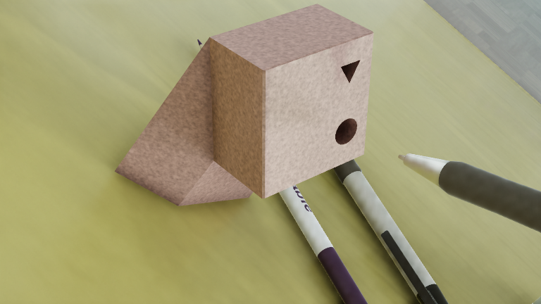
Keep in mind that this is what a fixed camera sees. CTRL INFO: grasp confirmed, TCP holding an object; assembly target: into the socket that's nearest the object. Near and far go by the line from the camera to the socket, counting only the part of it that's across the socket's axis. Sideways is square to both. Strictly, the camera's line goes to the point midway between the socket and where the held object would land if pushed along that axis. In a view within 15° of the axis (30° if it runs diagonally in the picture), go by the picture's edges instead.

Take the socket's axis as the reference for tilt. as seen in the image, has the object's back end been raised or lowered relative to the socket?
it's been raised.

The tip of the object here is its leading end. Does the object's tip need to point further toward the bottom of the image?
No

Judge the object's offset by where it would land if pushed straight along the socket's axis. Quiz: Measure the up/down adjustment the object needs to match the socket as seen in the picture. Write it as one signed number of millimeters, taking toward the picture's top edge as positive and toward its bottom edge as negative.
-2 mm
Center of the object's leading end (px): (399, 156)
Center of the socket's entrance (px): (346, 131)
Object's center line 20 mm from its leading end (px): (452, 176)
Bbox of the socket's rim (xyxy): [335, 118, 357, 144]
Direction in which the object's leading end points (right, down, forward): [-0.65, -0.29, 0.70]
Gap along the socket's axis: 23 mm
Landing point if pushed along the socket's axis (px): (347, 124)
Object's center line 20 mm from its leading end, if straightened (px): (448, 187)
